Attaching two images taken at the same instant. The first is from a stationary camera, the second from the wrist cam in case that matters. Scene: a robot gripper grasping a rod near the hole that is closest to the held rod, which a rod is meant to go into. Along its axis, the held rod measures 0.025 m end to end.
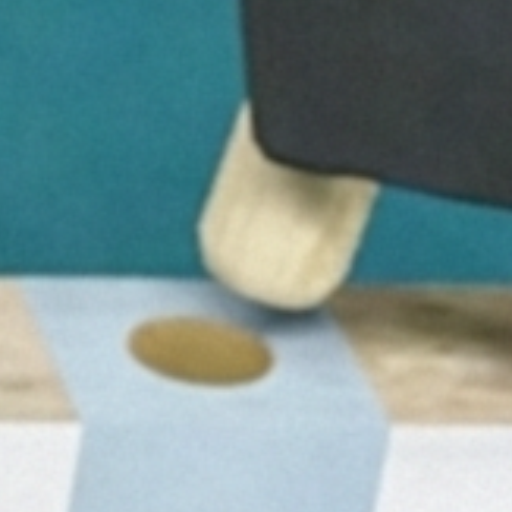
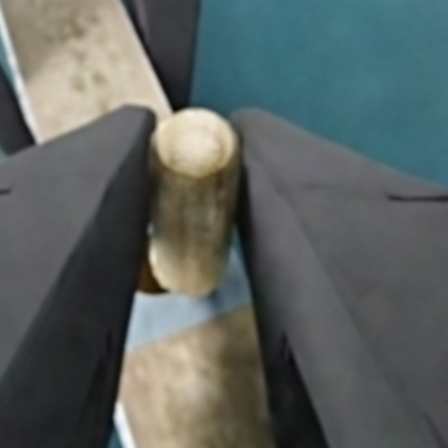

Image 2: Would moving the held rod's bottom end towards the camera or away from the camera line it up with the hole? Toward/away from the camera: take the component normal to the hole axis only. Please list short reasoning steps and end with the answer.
Image 2: lower end at (191, 265), hole at (157, 263)
Image 1: lower end at (262, 278), hole at (200, 352)
Let g be the gap along the axis, d the offset away from image 2's camera, and s the offset to the right in image 2
s ≈ 3.4 mm
In image 2 it looks -1.0 mm out along the axis: 0.58 g + 0.81 d - 0.02 s = -1.0
In image 1 it looks 4.3 mm out along the axis: 0.89 g - 0.06 d + 0.45 s = 4.3
Solving: g = 2.9 mm, d = -3.2 mm
Final answer: Away

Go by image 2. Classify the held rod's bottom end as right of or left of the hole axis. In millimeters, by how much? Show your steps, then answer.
Lower end at (191, 265), hole at (157, 263)
Gap along the axis ≈ 2.9 mm
Pushed straight in, it lands at (193, 281)
Its miss has a component of 32.3 px right
Scale that way ≈ 9.44 px/mm
Offset = 32.3 / 9.44 = 3.4 mm
Final answer: 3.4 mm right

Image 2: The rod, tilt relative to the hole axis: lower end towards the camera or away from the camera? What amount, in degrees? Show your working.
Lower end at (191, 265)
20 mm back along its center line: (194, 170)
If it were straight, that would be at (170, 135)
The difference has a component of 35.3 px towards the camera
At about 8.48 px/mm, that's 35.3 / 8.48 = 4.2 mm
Its rear end leans asin(4.2 / 20) = 12° that way, so its lower end points away from the camera
Final answer: 12 degrees away

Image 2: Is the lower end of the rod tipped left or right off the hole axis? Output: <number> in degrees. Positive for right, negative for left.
-4
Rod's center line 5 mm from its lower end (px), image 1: (293, 194)
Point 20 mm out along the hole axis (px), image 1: (249, 9)
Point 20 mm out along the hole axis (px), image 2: (133, 137)
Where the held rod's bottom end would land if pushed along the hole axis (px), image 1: (255, 327)

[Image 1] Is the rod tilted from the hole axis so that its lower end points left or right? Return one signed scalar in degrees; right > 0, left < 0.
-11

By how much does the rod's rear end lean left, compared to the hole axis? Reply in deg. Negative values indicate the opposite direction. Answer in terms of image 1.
-11

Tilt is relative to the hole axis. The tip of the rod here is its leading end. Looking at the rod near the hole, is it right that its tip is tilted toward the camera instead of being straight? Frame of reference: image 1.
Yes

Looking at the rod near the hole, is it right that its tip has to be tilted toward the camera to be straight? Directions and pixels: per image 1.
No
